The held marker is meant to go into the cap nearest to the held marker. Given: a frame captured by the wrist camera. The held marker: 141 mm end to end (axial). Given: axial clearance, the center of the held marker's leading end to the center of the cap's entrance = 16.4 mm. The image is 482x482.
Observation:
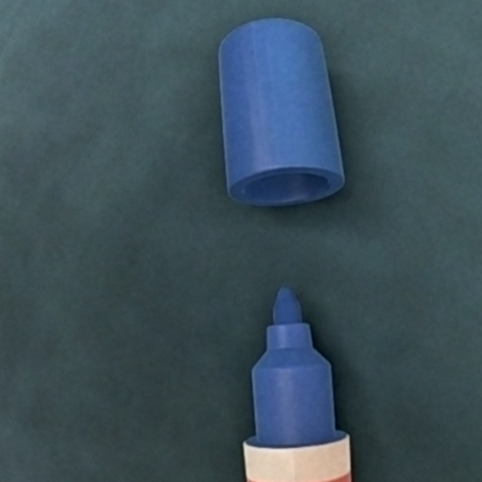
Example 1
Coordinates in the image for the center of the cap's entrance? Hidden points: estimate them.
[286, 189]
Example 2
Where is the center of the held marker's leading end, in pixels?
[285, 287]
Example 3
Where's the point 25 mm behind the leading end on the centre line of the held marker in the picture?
[295, 434]
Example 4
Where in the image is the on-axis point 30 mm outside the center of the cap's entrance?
[304, 367]
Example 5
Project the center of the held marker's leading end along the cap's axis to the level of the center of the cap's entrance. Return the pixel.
[276, 196]
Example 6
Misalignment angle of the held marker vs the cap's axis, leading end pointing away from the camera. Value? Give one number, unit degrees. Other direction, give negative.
4
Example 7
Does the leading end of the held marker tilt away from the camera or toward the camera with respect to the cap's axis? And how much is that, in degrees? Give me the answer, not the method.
Away, 4°
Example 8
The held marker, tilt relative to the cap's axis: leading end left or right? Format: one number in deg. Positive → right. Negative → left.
1
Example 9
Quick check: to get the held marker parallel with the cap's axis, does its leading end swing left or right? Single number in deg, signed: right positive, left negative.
-1
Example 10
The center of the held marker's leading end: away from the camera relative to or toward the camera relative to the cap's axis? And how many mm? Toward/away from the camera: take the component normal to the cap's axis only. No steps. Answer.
Away, 3.7 mm
